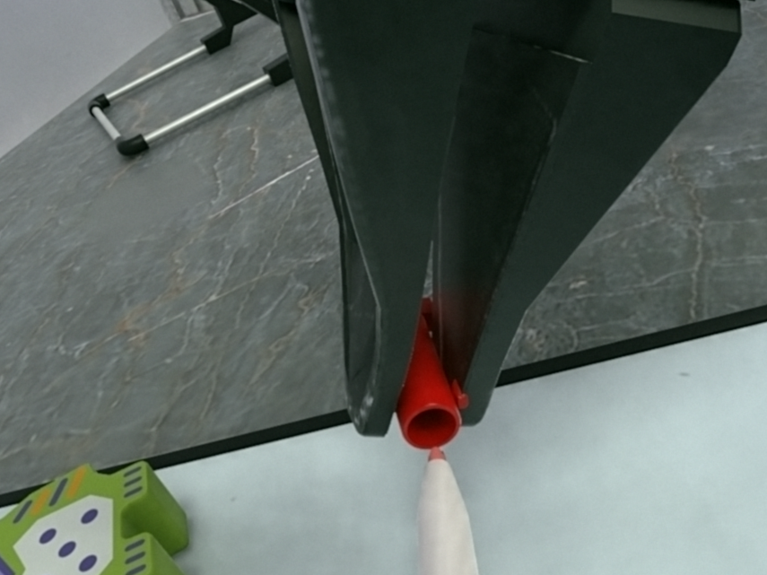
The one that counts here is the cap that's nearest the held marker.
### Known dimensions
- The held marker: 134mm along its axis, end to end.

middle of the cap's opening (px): (431, 427)
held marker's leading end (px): (435, 448)
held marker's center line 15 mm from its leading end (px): (443, 518)
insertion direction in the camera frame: [-0.17, -0.59, 0.79]
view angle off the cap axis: 43°
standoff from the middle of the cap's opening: 3.3 mm
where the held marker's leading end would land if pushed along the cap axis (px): (431, 436)
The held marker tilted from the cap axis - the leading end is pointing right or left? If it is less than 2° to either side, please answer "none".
right
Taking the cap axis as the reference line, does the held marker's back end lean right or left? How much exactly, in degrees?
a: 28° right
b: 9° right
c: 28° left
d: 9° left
d
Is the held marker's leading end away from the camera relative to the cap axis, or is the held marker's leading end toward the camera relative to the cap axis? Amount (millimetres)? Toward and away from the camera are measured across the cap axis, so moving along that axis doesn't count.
1.9 mm away
